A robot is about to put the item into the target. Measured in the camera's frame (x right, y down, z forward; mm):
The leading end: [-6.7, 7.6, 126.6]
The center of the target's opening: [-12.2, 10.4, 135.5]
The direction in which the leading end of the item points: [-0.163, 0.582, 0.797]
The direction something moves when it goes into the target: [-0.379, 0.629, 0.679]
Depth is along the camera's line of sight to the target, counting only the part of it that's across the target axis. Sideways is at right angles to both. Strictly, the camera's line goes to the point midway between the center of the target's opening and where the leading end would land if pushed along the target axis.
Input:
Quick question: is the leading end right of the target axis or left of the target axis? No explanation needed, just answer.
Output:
Right

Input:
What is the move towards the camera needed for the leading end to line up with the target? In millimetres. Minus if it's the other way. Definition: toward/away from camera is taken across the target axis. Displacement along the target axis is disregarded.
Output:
-3

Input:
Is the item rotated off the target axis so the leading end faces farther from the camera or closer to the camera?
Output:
Farther

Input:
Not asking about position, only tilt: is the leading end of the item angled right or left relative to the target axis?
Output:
Right
